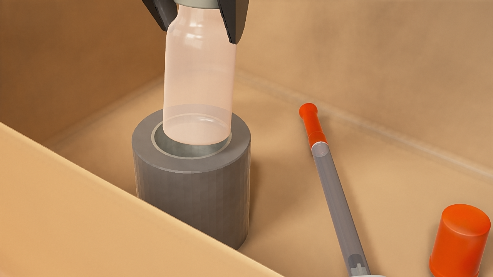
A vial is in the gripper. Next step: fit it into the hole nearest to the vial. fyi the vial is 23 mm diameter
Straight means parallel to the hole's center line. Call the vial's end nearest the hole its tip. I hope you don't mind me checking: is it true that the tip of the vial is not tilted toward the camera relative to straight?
No
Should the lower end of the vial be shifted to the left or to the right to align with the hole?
Left
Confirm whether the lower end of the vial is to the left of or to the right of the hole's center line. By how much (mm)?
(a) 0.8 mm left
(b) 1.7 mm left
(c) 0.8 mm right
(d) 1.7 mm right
d
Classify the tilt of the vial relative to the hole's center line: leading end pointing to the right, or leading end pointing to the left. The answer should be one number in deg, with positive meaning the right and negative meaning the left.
-5
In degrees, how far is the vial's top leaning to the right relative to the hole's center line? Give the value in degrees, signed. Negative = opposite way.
+5
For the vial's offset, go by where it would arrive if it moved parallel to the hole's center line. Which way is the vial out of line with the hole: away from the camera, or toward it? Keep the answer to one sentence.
It is out of line toward the camera.
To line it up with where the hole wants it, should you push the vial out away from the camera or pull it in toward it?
Push out
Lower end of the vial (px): (196, 133)
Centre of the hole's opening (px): (191, 135)
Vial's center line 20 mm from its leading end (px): (199, 78)
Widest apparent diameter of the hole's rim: 74 px
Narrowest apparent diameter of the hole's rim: 42 px
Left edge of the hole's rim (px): (154, 136)
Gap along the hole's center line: 4.0 mm
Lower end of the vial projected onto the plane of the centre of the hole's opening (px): (196, 142)
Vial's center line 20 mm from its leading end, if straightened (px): (194, 83)
